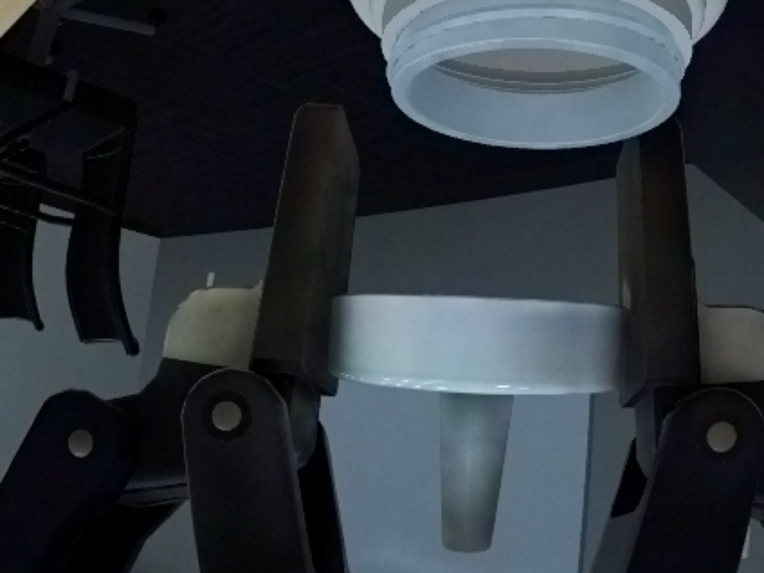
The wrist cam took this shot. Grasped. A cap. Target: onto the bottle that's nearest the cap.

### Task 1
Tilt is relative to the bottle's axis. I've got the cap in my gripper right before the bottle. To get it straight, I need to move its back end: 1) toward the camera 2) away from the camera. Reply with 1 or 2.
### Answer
1

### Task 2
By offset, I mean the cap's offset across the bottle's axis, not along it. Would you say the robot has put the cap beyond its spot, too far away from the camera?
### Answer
Yes

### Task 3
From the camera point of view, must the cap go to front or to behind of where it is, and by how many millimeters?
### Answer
To front, 20.4 mm

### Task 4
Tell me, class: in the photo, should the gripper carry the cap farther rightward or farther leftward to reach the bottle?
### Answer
It should carry it farther rightward.

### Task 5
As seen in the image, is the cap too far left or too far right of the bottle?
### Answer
Too far left
